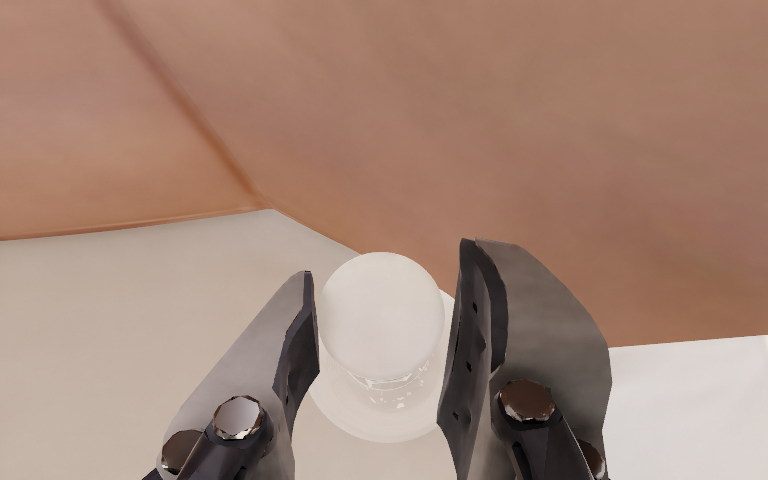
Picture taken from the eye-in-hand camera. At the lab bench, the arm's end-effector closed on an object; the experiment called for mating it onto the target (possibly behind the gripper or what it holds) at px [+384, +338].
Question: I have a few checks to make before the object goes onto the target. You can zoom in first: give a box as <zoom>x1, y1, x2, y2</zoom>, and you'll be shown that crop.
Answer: <zoom>230, 240, 460, 470</zoom>
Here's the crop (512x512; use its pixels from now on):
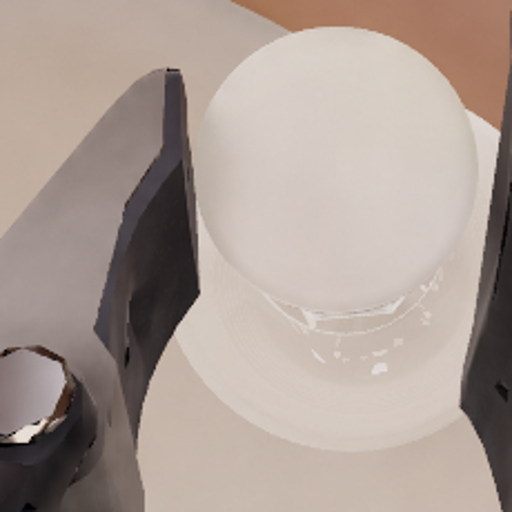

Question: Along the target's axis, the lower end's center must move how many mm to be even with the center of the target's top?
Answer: Can't tell exactly from nearly end-on: about 2 to 19 mm. A look from the side would help.
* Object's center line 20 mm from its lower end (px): (334, 162)
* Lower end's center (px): (337, 179)

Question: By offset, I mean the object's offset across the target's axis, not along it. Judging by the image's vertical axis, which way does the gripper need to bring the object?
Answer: Down

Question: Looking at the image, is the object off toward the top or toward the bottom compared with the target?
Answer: It's off toward the top of the image.
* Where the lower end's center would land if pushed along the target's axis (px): (338, 185)

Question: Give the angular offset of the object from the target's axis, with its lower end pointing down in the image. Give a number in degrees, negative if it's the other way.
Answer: -1

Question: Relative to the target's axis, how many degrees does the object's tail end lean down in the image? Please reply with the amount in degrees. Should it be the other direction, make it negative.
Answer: +1
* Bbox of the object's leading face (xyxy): [207, 51, 467, 313]

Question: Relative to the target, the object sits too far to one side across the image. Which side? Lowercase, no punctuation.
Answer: left

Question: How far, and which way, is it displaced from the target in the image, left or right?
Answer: 1 mm left
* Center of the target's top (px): (344, 220)
